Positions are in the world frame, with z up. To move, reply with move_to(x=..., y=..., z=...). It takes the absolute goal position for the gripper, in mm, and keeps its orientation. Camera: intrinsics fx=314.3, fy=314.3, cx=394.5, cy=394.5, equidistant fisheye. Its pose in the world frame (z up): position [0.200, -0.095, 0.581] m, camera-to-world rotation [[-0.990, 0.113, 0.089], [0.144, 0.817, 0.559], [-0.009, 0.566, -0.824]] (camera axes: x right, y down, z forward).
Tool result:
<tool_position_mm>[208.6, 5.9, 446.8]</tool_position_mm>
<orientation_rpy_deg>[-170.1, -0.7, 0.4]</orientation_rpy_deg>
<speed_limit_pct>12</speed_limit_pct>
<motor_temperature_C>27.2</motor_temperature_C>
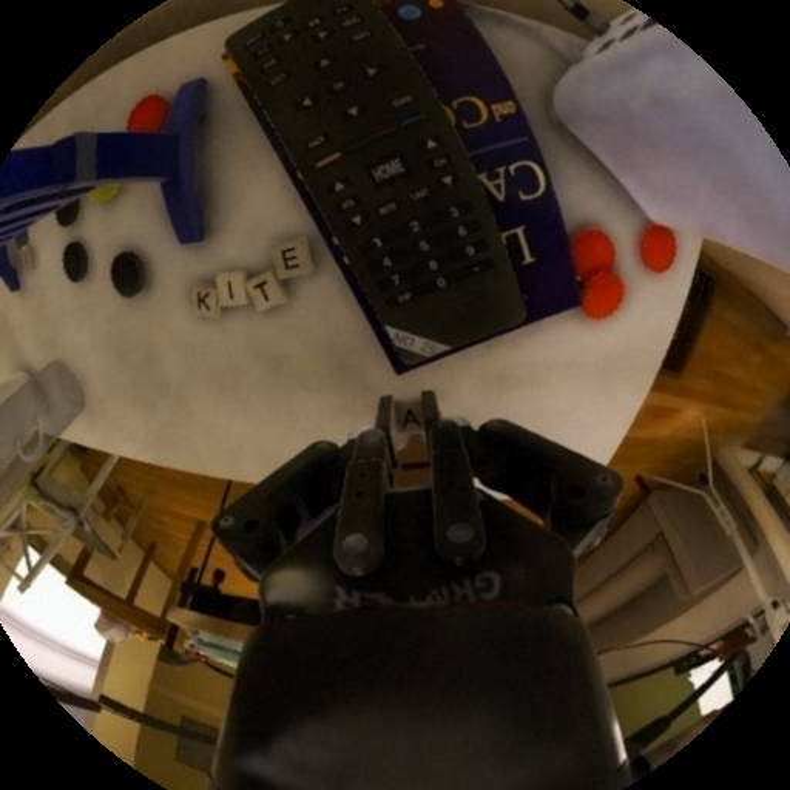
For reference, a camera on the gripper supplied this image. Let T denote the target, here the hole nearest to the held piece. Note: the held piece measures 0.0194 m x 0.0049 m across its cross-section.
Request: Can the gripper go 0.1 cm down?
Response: move_to(x=208.6, y=5.9, z=445.8)
